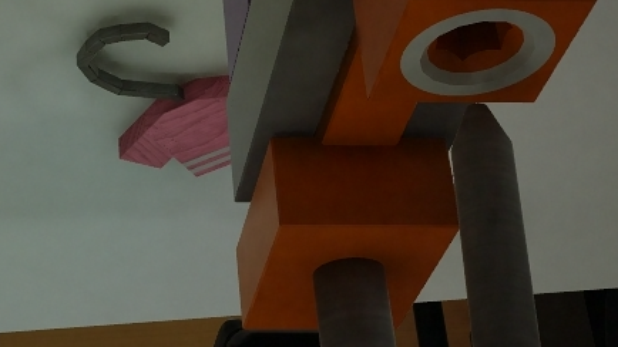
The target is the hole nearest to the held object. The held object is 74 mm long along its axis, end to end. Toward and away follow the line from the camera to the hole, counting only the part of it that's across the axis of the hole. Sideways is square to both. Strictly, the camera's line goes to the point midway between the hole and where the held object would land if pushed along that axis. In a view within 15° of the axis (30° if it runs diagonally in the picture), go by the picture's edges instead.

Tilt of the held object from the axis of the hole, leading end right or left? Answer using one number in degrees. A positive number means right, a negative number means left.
+3.2
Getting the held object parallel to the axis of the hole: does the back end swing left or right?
Right
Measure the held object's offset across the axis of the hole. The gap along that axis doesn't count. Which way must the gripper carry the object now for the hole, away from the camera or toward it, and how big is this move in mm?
Toward the camera, 5.3 mm.
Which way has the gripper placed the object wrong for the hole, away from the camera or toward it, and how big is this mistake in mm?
Away from the camera, 5.3 mm.
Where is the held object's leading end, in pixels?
[476, 106]
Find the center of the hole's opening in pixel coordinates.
[476, 54]
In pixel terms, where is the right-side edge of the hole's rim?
[529, 43]
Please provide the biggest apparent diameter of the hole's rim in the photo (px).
106 px
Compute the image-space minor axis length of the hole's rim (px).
55 px
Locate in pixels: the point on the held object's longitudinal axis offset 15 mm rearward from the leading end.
[492, 237]
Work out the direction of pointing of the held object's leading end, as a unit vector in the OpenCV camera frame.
[0.04, -0.87, 0.49]
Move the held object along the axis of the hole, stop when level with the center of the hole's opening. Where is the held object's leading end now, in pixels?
[471, 84]
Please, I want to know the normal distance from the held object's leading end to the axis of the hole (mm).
5.4 mm
